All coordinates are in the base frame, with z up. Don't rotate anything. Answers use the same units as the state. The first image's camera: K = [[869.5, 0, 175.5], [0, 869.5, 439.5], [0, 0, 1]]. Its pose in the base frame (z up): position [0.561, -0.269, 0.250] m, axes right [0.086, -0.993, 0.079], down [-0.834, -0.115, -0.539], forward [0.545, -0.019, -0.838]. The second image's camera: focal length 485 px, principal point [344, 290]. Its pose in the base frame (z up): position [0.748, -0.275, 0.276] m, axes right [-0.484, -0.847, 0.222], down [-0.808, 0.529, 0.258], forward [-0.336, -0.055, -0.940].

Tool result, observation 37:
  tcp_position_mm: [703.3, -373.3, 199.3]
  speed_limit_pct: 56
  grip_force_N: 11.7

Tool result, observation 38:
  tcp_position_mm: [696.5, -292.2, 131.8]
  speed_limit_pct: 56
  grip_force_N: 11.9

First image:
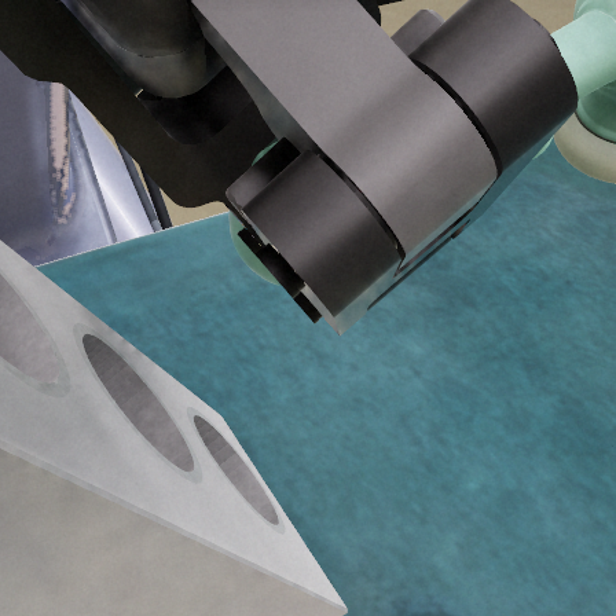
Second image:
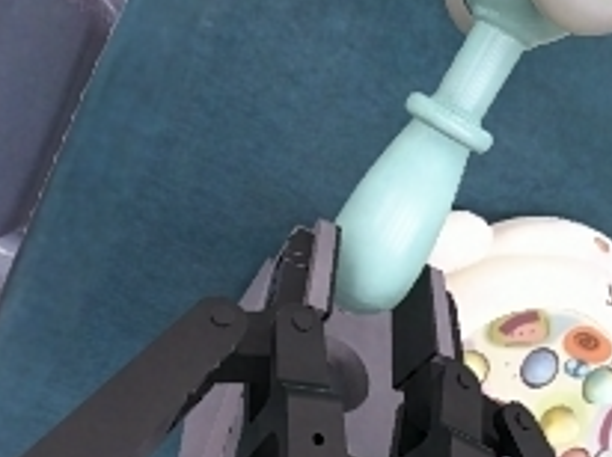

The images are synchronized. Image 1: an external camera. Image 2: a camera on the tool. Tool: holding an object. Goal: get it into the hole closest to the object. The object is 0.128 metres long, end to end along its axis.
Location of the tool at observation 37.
[703.3, -373.3, 199.3]
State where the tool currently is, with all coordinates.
[696.5, -292.2, 131.8]
